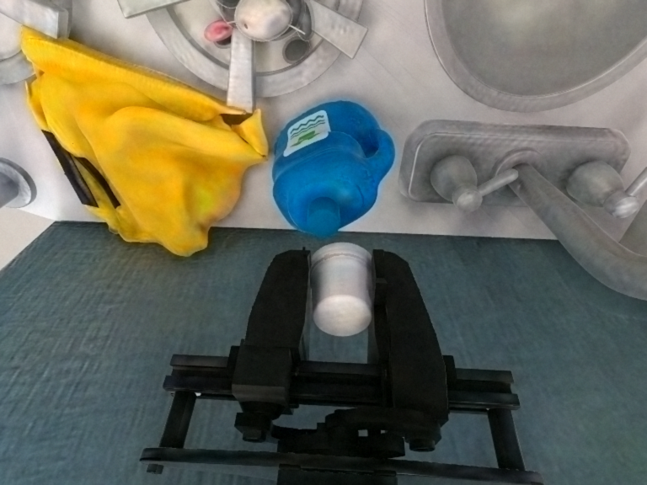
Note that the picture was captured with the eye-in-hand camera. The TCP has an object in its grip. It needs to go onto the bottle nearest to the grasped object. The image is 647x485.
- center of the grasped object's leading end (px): [341, 268]
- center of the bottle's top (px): [323, 224]
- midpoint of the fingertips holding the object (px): [342, 263]
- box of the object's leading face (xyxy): [308, 241, 375, 293]
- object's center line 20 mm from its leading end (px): [342, 308]
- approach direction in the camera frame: [0.00, -0.58, 0.82]
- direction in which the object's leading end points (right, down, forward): [0.03, -0.58, 0.81]
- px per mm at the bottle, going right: 2.2
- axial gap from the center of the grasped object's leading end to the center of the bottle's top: 37.6 mm
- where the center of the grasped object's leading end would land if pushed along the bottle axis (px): [338, 216]
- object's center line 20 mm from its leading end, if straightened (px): [344, 308]

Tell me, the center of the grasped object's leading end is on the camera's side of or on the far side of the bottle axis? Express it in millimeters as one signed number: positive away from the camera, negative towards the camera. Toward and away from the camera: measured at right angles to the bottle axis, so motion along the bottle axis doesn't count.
-4.2

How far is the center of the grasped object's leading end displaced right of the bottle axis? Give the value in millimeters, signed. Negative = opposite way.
7.1

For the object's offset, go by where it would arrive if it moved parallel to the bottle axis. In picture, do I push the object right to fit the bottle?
No

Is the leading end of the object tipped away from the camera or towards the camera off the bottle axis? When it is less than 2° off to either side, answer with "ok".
ok
